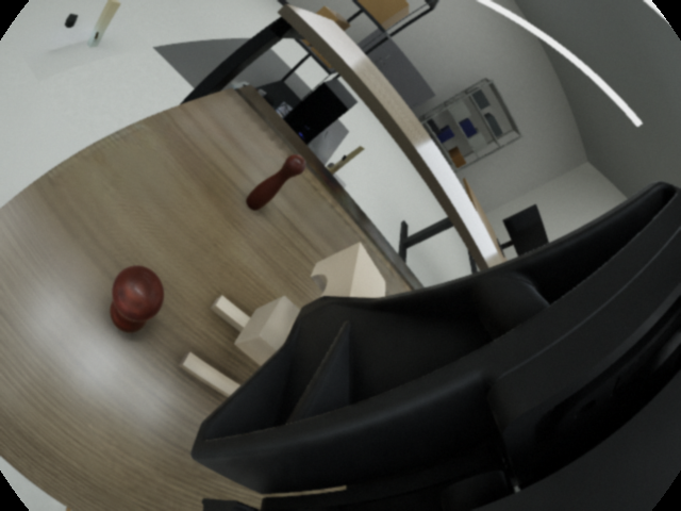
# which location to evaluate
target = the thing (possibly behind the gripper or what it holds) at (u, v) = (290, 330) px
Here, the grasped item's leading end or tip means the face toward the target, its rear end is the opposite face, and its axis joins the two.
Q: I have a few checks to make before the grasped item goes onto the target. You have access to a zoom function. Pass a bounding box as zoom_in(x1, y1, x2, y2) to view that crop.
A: zoom_in(170, 200, 390, 420)
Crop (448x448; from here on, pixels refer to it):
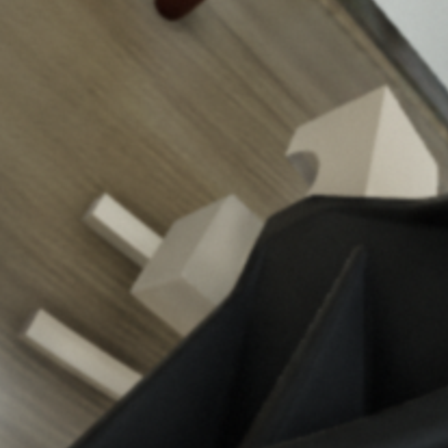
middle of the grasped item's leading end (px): (302, 238)
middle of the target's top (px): (245, 264)
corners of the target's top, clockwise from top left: (232, 190), (299, 255), (260, 340), (180, 274)
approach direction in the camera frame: [-0.73, 0.39, 0.56]
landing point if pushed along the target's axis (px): (249, 256)
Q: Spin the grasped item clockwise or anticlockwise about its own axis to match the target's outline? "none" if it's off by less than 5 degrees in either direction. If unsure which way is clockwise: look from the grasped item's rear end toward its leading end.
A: none
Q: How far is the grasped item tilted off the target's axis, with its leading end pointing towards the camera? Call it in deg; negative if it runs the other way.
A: 12.4
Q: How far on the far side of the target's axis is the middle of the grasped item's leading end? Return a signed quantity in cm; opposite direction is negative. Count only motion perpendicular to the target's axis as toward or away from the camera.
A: 0.22
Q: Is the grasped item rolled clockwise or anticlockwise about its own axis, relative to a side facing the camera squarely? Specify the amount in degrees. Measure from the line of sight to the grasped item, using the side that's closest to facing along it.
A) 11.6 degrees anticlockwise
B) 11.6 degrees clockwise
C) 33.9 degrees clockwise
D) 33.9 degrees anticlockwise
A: D
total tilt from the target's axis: 12.4 degrees
